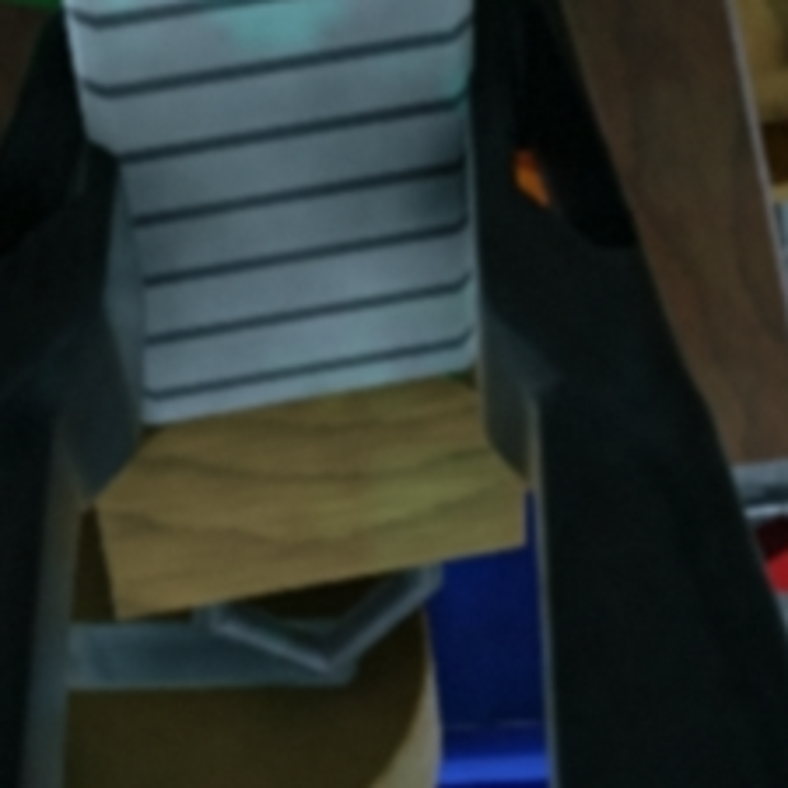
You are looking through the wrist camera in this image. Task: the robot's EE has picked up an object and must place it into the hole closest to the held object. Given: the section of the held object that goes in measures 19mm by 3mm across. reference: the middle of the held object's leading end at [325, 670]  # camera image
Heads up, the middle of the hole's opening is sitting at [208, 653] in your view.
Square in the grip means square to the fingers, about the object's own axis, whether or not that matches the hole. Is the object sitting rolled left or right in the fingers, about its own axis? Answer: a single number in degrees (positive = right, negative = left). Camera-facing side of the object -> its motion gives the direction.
+11
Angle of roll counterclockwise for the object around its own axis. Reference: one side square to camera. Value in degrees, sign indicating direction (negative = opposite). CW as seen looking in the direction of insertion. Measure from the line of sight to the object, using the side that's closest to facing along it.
+6
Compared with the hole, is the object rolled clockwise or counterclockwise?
Counterclockwise
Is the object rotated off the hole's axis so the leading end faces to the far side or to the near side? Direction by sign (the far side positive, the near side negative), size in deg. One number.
-9
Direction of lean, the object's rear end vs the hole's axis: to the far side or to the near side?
Far side
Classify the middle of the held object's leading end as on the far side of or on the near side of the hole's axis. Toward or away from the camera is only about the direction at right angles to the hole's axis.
Near side
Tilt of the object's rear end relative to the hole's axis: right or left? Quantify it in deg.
Right, 4°
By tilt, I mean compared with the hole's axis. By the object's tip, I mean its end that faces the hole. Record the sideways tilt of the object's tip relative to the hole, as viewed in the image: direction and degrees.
Left, 4°
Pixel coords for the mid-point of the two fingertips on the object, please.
[285, 95]
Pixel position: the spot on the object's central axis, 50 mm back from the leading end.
[280, 193]
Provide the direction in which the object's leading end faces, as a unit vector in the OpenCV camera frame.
[0.08, 0.76, 0.65]
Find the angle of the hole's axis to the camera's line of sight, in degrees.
28°
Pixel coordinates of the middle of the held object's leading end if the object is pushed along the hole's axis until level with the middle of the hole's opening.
[326, 678]
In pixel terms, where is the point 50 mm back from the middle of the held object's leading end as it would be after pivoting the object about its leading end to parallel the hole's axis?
[252, 293]
